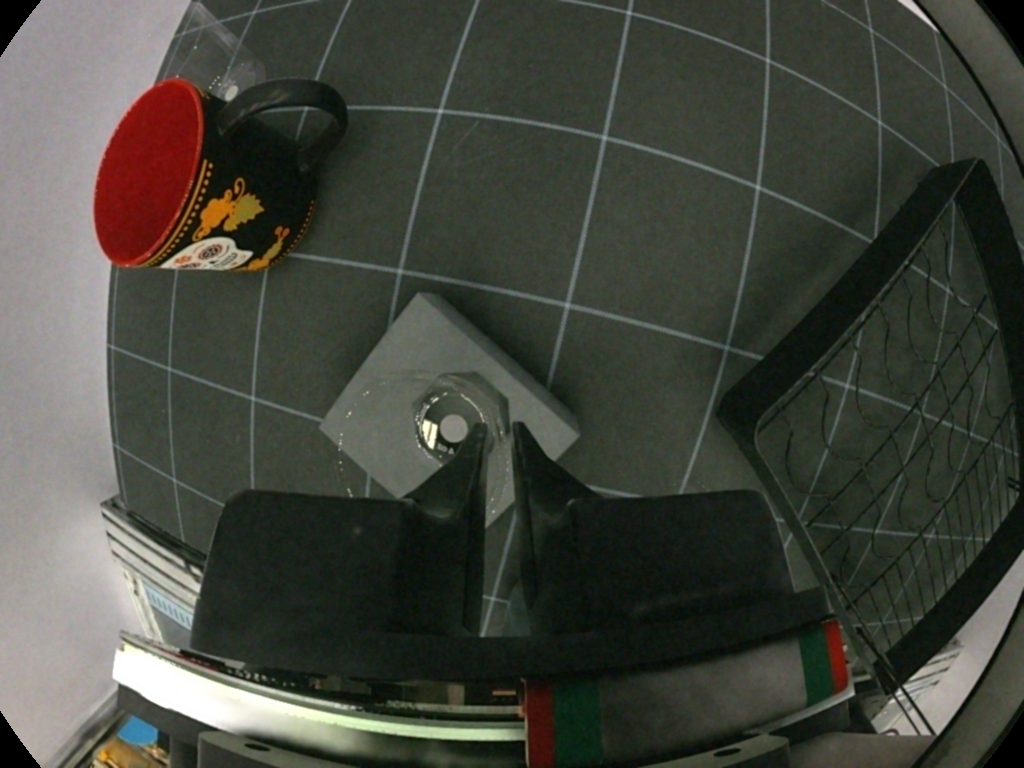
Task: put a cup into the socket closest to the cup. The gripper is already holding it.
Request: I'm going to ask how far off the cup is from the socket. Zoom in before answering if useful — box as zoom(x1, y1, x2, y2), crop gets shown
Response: zoom(340, 310, 580, 550)
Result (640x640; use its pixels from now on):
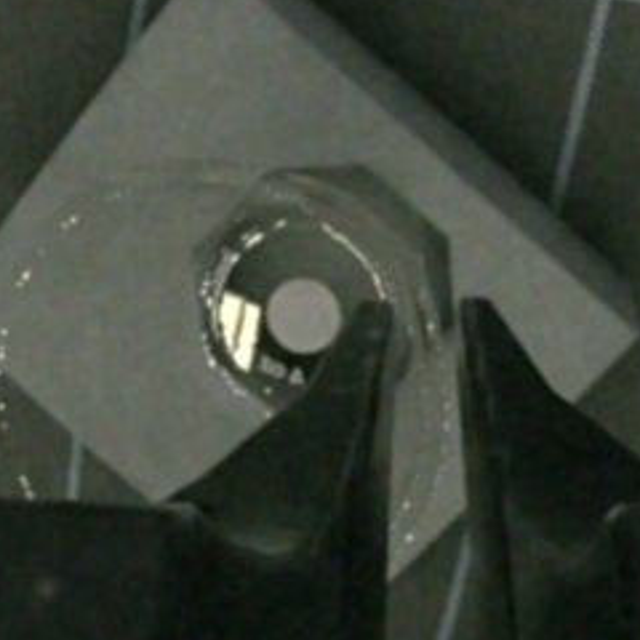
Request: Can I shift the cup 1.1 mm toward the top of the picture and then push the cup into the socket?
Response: Not yet. Swing the cup's back end 7° toward the bottom of the picture, pivoting on its leading end. Then make that move, and slide it straight in.
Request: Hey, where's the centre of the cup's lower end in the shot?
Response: x=311, y=310
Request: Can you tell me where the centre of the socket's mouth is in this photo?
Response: x=321, y=296
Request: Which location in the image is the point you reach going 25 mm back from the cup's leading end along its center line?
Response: x=281, y=335
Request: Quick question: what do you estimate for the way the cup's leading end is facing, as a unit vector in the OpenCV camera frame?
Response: [0.07, -0.07, 0.99]
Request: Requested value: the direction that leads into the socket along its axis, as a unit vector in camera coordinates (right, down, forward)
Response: [0.08, -0.19, 0.98]
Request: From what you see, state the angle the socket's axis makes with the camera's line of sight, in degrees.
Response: 20°
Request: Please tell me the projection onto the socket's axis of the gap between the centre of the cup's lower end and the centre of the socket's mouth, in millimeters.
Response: 5.9 mm
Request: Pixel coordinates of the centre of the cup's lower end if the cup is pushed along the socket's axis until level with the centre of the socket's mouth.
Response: x=317, y=301
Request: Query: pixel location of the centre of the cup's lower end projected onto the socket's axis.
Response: x=315, y=304
